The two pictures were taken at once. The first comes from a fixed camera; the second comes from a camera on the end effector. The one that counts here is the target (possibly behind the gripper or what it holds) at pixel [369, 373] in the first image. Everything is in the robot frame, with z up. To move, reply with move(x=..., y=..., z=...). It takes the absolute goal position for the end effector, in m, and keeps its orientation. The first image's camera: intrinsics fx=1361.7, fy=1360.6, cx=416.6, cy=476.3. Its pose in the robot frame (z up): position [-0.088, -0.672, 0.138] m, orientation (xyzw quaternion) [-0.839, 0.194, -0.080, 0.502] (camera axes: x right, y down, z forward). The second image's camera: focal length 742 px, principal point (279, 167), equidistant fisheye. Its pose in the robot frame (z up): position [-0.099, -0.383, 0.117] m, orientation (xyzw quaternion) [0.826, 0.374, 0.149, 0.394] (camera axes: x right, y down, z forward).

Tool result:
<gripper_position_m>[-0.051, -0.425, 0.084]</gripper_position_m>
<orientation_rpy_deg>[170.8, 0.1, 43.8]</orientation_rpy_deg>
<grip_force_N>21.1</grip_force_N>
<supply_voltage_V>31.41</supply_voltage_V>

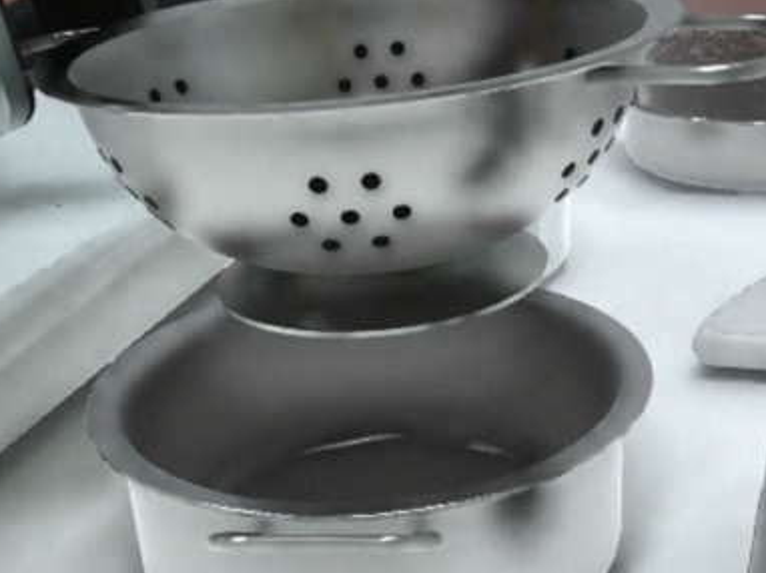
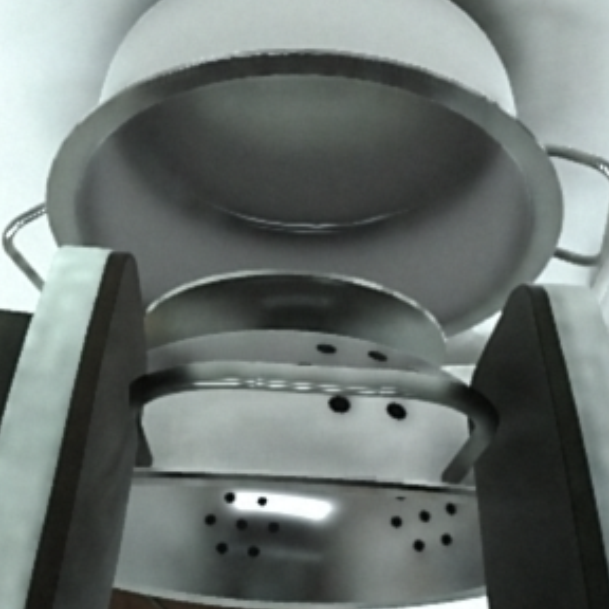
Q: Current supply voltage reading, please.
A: 31.41 V
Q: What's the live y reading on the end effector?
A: -0.425
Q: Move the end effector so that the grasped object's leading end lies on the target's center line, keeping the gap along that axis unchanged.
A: move(x=-0.053, y=-0.421, z=0.084)
